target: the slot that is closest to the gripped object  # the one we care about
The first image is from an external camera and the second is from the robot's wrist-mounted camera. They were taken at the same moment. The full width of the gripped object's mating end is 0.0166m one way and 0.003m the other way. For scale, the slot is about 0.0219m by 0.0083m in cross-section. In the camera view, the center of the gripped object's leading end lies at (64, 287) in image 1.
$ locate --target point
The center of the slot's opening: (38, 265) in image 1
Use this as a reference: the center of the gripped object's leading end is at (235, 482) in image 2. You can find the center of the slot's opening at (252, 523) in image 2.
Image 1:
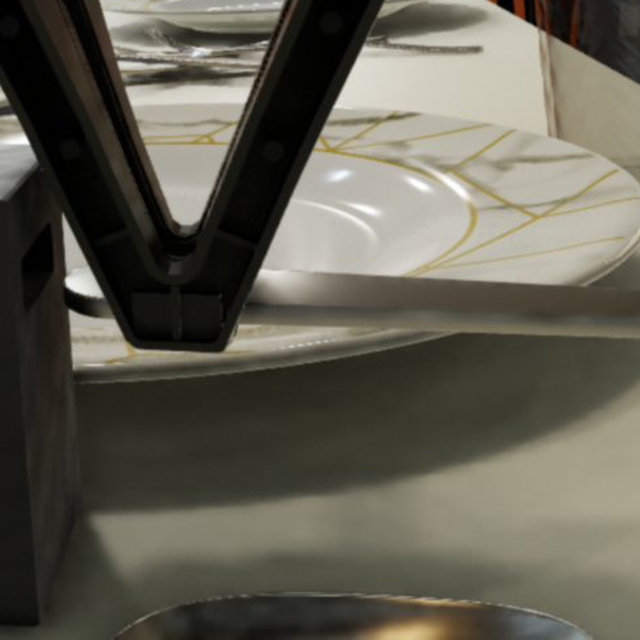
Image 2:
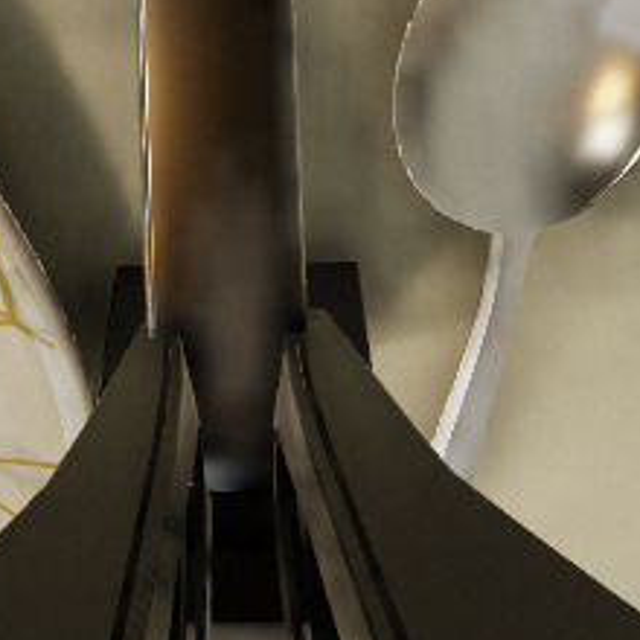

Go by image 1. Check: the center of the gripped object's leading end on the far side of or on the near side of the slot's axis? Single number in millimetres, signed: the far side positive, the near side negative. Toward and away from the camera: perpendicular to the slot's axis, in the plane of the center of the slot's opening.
2.9
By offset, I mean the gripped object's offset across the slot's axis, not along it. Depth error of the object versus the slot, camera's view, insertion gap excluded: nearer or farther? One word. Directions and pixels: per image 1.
farther
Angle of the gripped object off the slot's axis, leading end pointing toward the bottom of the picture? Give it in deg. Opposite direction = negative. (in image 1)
-3
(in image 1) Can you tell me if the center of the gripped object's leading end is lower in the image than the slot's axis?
Yes
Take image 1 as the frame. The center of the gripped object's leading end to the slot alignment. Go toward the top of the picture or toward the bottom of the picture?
Up
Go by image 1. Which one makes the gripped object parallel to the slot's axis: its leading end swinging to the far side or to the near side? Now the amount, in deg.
1 deg to the far side
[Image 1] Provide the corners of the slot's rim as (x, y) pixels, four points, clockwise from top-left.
(50, 218), (54, 271), (24, 319), (20, 260)
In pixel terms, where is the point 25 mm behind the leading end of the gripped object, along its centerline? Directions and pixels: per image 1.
(241, 294)
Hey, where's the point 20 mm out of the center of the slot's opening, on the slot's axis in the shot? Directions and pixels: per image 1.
(179, 264)
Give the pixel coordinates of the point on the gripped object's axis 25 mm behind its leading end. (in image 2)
(226, 330)
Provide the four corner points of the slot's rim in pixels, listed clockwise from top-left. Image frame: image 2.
(159, 494), (344, 491), (349, 549), (155, 552)
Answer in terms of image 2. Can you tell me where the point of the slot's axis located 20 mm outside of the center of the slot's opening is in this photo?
(248, 420)
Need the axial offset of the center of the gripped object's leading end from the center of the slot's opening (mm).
3.1
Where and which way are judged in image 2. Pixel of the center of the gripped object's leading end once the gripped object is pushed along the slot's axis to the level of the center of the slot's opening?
(235, 497)
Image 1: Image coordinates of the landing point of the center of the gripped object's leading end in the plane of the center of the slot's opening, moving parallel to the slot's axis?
(42, 287)
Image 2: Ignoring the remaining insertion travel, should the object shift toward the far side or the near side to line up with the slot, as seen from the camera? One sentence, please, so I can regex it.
It should shift toward the near side.
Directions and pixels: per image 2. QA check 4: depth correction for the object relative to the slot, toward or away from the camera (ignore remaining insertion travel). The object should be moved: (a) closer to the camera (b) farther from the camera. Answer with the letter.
a
